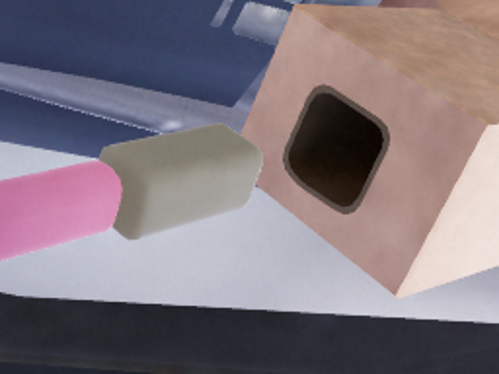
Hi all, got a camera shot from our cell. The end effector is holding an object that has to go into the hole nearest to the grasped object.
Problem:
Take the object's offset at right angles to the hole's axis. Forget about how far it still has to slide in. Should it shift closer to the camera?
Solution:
No
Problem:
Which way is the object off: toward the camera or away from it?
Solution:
Toward the camera, 3.3 mm.
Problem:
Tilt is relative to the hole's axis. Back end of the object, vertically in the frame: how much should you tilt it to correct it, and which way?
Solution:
5°, up
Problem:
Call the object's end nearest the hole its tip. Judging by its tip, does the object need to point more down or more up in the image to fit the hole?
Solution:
down
